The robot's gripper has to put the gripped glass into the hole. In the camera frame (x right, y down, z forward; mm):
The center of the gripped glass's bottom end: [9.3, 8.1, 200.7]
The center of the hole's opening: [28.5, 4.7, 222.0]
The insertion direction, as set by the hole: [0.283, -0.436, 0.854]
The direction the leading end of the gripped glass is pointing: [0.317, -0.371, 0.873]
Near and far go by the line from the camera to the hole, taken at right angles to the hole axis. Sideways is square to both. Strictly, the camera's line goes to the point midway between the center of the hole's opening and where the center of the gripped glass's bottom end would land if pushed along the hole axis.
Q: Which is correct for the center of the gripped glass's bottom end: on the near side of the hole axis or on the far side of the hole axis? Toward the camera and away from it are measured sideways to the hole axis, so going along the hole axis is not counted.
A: near side
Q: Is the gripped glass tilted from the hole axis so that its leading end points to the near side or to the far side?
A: far side
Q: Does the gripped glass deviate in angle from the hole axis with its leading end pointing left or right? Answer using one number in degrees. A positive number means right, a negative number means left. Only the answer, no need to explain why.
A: 3
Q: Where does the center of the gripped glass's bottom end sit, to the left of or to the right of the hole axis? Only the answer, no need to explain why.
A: left
